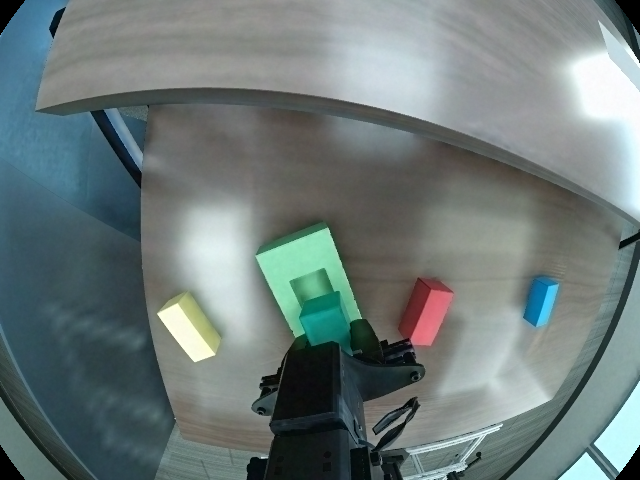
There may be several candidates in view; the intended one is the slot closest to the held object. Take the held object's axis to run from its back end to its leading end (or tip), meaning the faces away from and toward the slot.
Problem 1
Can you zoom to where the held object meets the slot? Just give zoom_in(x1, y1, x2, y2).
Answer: zoom_in(260, 220, 430, 390)
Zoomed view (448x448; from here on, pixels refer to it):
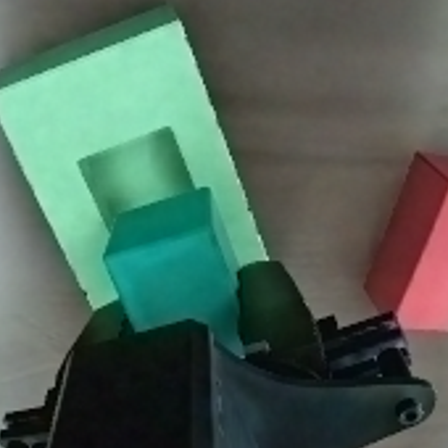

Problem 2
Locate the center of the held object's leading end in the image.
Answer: (195, 286)

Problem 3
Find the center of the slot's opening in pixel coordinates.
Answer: (159, 227)

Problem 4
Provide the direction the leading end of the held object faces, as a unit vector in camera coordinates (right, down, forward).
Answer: [0.06, -0.17, 0.98]

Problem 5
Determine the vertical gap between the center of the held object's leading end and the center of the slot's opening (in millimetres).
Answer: 17

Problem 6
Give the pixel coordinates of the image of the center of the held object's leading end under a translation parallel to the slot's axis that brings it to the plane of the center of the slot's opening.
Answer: (188, 258)

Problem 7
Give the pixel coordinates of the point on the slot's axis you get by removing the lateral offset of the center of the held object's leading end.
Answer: (164, 254)

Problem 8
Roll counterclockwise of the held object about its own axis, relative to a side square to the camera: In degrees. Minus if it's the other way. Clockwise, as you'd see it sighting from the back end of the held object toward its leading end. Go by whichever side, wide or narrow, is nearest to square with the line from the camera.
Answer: 19.8

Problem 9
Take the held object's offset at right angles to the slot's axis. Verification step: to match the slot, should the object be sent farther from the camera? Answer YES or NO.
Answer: NO

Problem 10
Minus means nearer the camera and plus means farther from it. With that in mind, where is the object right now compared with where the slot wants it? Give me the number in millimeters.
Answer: +13 mm

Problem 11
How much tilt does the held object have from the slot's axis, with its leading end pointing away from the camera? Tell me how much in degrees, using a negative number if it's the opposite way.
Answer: 5.9

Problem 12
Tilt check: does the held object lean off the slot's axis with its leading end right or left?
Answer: Right

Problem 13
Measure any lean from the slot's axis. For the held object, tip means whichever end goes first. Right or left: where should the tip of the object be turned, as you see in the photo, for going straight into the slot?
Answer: left

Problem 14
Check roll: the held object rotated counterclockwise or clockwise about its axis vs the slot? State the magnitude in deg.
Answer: 0.6 degrees clockwise
